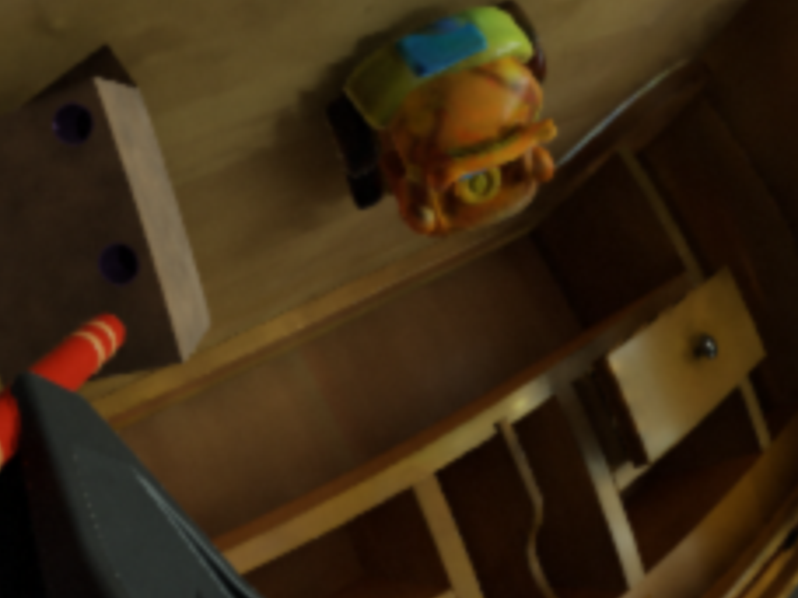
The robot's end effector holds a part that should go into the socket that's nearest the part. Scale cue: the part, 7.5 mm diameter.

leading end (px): (107, 330)
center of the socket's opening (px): (118, 264)
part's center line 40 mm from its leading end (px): (13, 414)
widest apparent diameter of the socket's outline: 40 px
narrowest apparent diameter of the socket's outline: 37 px
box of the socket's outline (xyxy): [99, 244, 137, 283]
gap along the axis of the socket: 19.9 mm
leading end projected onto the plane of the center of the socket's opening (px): (138, 305)
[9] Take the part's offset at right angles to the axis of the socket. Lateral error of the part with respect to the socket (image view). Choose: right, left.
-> Right
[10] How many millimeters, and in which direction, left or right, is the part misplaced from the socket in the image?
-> 4.7 mm, right
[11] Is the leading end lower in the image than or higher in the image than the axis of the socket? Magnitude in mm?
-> lower, 8.5 mm
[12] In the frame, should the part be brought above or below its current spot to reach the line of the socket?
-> Above
